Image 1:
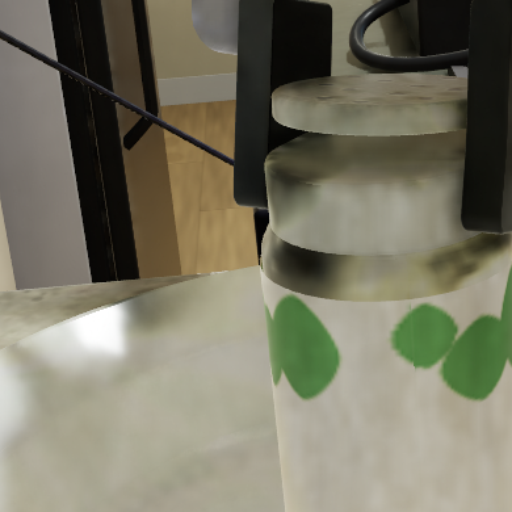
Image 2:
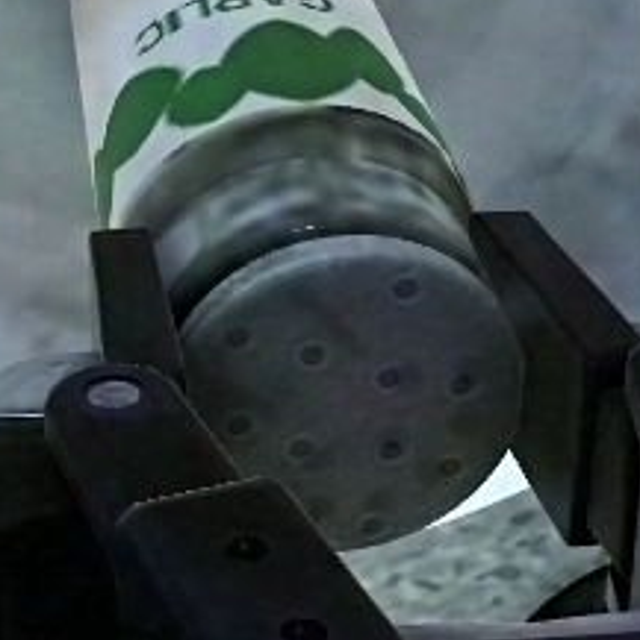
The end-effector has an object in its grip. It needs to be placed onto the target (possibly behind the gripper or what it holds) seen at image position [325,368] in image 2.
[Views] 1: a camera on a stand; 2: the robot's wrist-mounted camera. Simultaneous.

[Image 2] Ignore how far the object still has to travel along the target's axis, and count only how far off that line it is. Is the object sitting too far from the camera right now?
No

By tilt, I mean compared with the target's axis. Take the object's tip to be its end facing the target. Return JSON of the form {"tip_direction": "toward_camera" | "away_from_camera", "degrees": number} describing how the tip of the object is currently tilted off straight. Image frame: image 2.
{"tip_direction": "away_from_camera", "degrees": 6}

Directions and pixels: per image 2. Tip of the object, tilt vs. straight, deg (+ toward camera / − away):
-6°

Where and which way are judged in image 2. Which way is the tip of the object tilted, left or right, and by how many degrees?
Left, 2 degrees

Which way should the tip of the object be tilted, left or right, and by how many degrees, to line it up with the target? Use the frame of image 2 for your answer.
Right, 2 degrees
